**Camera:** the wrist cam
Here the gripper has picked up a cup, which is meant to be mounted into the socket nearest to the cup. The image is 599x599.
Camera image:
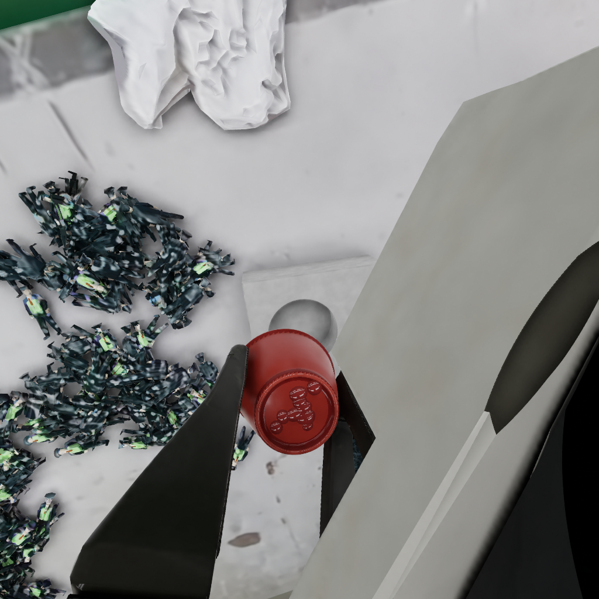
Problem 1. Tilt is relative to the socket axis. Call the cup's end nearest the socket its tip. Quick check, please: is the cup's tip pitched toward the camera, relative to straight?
No
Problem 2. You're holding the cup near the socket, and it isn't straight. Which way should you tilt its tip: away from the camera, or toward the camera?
toward
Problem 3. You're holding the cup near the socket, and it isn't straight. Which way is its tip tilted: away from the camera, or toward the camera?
away
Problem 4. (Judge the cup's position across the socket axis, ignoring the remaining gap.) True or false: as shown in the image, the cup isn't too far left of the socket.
False
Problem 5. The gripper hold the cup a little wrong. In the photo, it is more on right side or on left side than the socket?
Left side
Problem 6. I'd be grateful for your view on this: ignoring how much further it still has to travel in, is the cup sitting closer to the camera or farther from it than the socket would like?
closer
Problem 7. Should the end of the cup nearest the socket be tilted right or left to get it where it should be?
right
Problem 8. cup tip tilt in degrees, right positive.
-6
